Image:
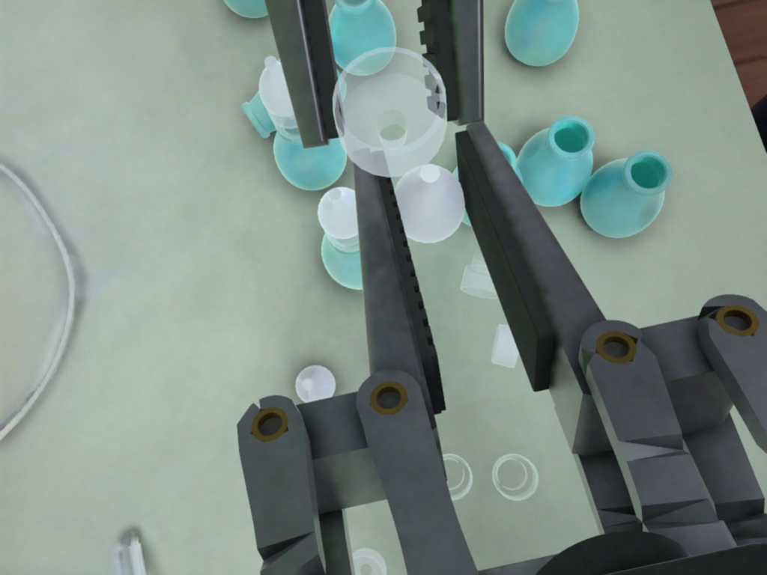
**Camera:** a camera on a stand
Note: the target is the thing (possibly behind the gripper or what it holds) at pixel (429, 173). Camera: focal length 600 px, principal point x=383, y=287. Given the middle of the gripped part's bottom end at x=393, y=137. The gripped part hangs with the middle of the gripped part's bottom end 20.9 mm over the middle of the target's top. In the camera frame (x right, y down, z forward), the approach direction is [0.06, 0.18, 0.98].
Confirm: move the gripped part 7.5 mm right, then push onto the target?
No. Tilt the gripped part's upper end 3.6° away from the camera, pivoting on its bottom. Then make that move, and guide it straight on.
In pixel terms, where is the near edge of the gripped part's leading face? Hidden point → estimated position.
x=393, y=150
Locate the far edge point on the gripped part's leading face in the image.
x=392, y=123
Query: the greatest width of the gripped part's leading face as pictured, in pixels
28
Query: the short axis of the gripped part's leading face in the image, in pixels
26
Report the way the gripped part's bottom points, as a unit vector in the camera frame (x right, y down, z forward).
[0.06, 0.12, 0.99]
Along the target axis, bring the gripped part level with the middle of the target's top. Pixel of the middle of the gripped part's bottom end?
x=397, y=176
